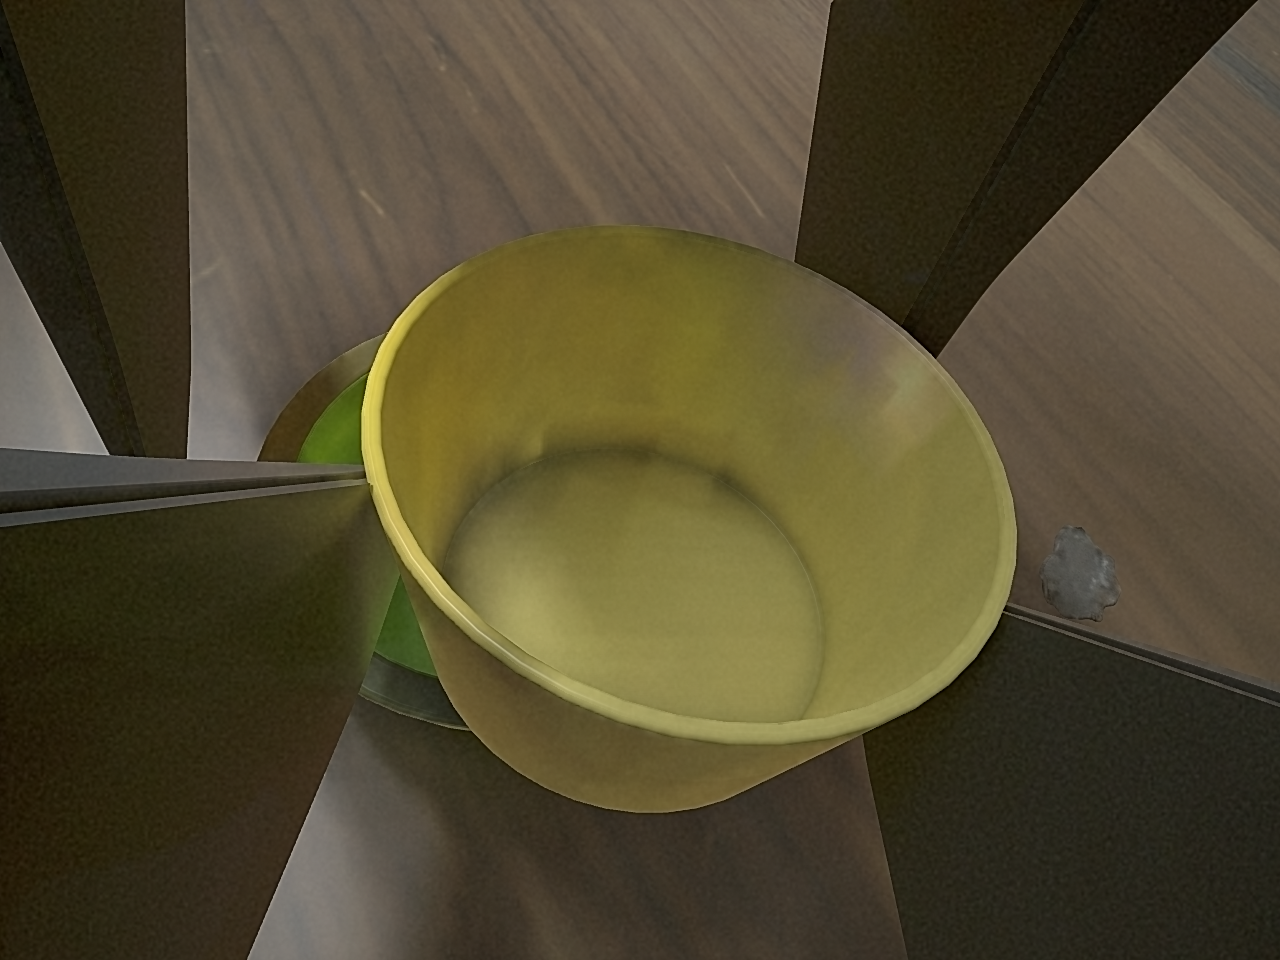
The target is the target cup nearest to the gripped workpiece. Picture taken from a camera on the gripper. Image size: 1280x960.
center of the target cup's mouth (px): (499,492)
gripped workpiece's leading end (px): (635,604)
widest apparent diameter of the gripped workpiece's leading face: 419 px
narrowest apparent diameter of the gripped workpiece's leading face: 357 px
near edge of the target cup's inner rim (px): (434,675)
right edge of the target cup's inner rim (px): (686,546)
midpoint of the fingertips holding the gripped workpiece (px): (640,559)
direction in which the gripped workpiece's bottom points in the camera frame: [-0.20, 0.62, 0.76]
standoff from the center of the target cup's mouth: 9.8 mm
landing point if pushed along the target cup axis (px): (617,638)
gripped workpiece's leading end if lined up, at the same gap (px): (506,447)
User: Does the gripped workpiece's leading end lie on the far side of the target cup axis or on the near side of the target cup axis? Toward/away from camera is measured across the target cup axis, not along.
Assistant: near side
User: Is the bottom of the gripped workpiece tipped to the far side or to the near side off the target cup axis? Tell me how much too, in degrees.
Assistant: 7 deg to the near side
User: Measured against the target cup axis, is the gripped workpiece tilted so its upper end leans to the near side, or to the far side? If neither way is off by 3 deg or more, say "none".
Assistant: far side
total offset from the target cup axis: 22.9 mm
